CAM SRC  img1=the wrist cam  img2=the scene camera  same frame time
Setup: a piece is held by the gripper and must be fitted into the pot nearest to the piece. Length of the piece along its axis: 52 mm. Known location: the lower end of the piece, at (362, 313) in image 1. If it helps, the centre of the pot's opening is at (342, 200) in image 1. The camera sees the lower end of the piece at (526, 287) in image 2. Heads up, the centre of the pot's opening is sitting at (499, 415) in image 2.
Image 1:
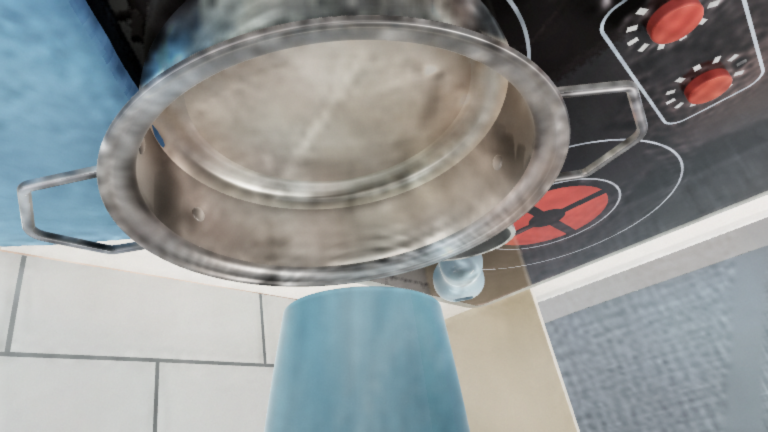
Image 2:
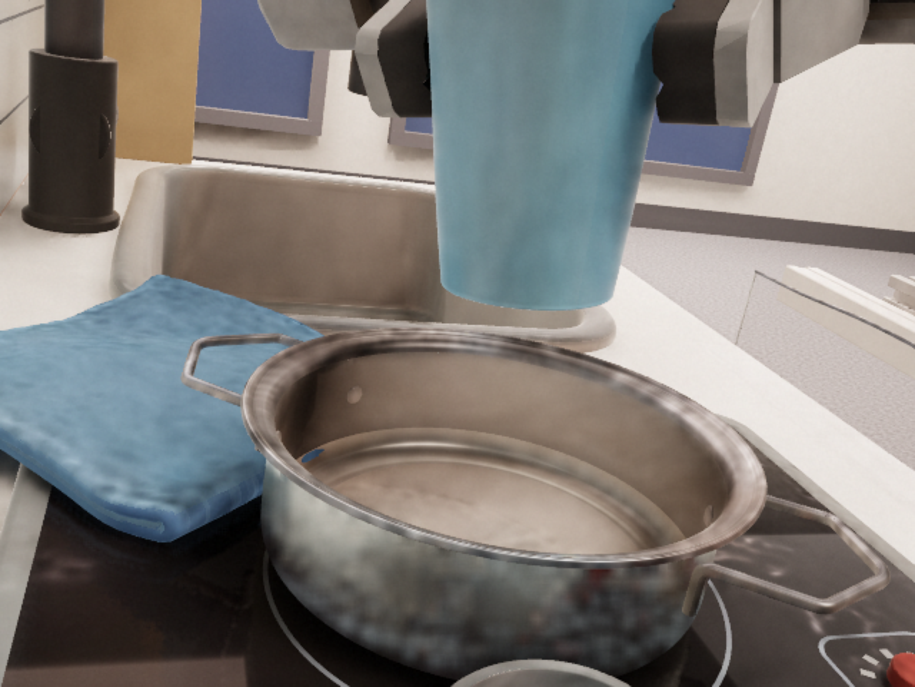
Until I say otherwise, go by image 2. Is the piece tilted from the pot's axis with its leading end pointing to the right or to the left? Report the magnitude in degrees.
5.8 deg right
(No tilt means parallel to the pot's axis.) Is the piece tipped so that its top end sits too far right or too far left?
left
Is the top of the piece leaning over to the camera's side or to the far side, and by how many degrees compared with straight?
To the far side, 2.0 degrees.
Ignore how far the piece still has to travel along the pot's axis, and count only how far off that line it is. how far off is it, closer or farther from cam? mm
closer, 0.9 mm
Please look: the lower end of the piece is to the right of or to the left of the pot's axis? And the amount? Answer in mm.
0.6 mm right
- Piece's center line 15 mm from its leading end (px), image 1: (365, 390)
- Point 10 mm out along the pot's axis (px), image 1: (347, 239)
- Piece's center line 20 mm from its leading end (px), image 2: (535, 178)
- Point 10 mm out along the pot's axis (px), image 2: (508, 368)
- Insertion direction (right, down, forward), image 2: [-0.16, 0.93, 0.34]
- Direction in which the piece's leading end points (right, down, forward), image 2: [-0.06, 0.95, 0.30]
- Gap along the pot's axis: 26.7 mm
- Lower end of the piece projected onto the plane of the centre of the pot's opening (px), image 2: (501, 418)
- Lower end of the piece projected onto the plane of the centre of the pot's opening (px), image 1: (346, 201)
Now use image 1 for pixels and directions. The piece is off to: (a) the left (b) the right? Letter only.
b
